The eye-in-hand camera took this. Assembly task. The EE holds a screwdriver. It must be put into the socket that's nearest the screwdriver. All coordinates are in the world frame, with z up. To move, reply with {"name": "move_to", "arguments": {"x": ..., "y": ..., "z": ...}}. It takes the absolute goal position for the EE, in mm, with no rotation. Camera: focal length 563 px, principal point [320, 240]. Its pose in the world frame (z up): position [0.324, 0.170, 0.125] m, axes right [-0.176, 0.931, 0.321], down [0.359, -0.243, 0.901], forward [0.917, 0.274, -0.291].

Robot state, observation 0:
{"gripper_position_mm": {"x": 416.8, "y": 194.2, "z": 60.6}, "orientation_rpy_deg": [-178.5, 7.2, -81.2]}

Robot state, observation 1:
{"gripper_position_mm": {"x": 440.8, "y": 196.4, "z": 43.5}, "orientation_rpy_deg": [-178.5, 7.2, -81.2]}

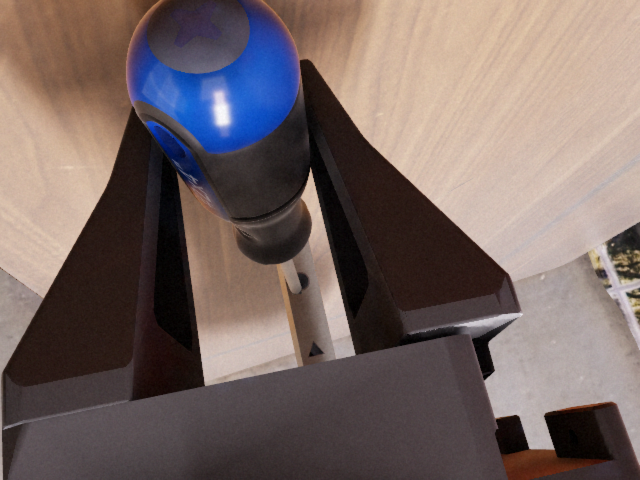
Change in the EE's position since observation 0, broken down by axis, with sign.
{"x": 24.0, "y": 2.2, "z": -17.1}
